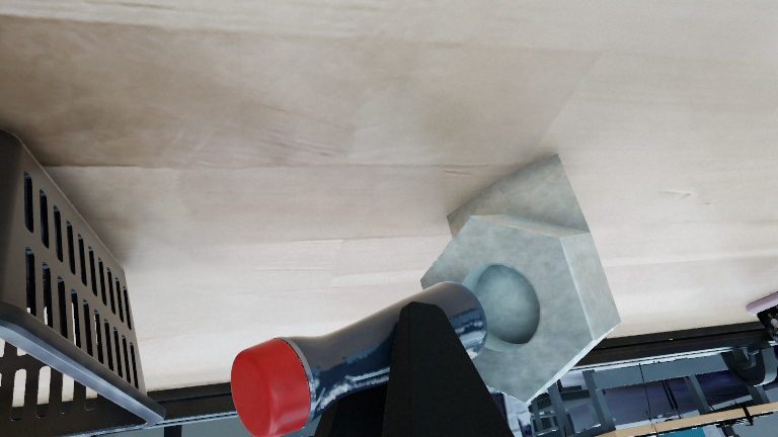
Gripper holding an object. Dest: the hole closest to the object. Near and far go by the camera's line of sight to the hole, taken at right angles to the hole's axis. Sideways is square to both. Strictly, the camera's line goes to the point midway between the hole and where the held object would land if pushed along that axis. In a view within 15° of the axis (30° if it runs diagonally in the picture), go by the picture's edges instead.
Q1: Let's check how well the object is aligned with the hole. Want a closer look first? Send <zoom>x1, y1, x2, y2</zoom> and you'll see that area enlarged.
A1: <zoom>220, 17, 640, 437</zoom>
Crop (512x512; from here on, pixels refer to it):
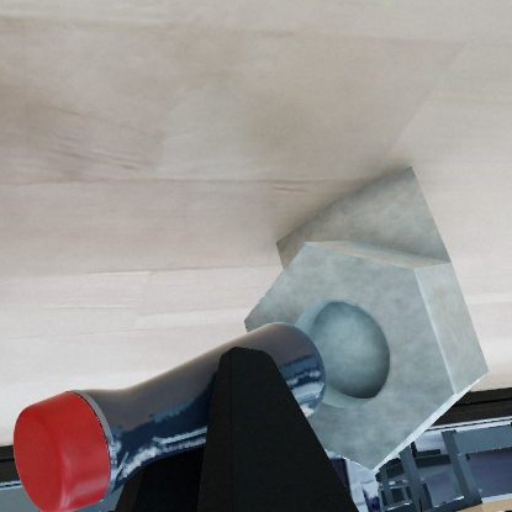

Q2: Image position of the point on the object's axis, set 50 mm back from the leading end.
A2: (104, 437)

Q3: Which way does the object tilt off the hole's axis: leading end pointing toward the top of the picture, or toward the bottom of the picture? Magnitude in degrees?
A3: 0°

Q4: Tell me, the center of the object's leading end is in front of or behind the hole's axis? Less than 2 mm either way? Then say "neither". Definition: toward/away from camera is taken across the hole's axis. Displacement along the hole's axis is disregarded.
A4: behind

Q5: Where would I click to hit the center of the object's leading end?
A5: (287, 369)

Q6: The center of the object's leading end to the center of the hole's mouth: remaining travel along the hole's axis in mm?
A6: 10 mm

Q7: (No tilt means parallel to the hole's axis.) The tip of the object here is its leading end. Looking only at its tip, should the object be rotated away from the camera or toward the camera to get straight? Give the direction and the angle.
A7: Away from the camera, 10°

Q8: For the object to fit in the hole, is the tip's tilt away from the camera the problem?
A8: No

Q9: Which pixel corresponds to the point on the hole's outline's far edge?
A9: (294, 368)

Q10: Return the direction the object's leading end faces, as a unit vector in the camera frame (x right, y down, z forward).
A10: [0.73, -0.10, 0.68]

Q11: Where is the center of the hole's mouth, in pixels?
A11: (337, 353)

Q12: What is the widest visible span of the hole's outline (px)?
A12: 111 px

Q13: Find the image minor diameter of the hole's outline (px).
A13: 96 px
